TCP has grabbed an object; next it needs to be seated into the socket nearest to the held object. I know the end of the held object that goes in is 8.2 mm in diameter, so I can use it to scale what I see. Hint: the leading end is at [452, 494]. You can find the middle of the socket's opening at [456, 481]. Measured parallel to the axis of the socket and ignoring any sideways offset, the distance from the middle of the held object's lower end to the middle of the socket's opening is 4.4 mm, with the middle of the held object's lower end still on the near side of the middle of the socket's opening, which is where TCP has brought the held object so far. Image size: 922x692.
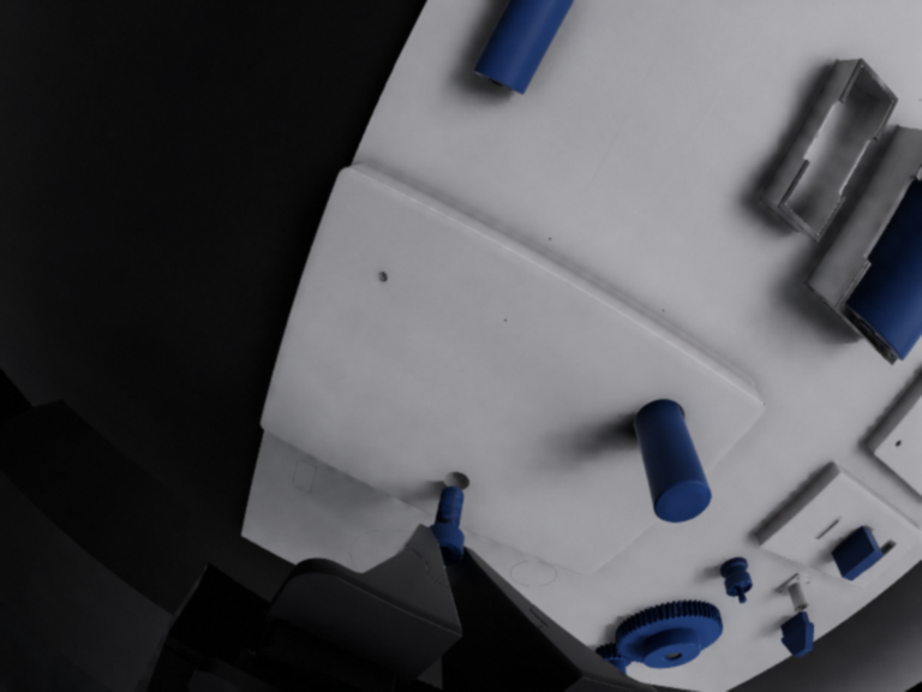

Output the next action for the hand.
Tilt the object's rear end 2° left and 4° to the far side, pivoting on its leading end. Shift the object 2.5 mm to the near side. Then slide it straight in.
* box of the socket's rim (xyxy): [444, 472, 468, 490]
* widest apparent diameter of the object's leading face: 23 px
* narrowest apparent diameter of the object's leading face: 16 px
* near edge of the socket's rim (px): [458, 472]
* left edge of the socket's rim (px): [444, 478]
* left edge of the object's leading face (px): [441, 491]
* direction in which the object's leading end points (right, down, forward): [0.11, -0.41, 0.90]
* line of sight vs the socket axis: 45°
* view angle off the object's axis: 43°
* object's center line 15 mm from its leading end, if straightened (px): [445, 525]
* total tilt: 4°
